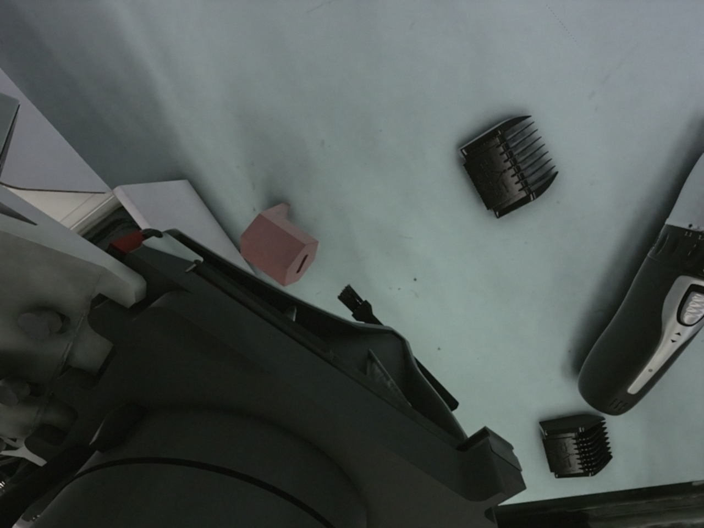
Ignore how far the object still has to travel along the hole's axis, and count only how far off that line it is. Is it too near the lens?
Yes
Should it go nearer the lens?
No
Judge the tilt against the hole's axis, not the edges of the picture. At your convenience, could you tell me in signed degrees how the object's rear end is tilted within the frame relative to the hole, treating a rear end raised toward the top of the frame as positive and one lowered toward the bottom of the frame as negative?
-11.4°
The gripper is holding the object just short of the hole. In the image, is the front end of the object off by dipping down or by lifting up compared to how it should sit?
up
